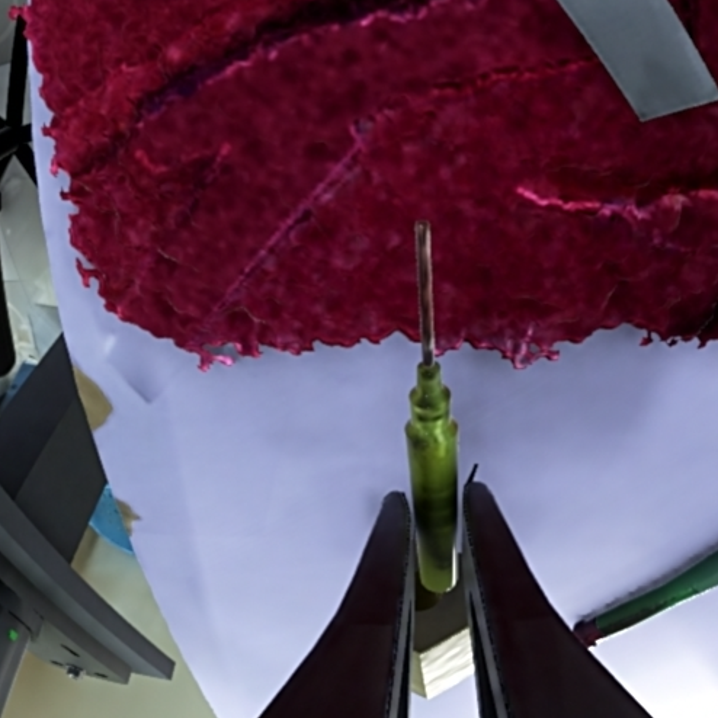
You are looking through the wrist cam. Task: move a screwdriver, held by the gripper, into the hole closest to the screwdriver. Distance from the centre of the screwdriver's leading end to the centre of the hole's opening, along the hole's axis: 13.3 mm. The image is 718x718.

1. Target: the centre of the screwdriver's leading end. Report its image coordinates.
(439, 578)
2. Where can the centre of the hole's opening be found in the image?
(418, 591)
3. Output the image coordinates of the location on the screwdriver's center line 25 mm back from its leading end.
(435, 511)
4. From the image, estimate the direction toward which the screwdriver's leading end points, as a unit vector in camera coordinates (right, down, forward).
[0.05, 0.88, 0.48]
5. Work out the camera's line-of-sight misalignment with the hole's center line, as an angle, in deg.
27.2
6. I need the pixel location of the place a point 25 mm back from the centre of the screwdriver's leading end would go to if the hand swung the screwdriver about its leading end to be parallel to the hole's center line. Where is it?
(435, 517)
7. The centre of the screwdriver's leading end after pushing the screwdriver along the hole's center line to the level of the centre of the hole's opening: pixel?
(440, 603)
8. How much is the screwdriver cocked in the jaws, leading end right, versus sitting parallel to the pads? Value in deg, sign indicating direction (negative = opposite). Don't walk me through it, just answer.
0.6
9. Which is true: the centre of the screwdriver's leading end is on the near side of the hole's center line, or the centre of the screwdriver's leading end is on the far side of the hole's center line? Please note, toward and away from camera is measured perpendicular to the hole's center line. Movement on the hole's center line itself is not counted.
near side
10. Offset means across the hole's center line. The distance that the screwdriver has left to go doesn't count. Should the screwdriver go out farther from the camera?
Yes
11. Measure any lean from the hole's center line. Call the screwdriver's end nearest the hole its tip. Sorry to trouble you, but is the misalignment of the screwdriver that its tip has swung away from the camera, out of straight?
No
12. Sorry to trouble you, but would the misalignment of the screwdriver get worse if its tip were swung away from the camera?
No
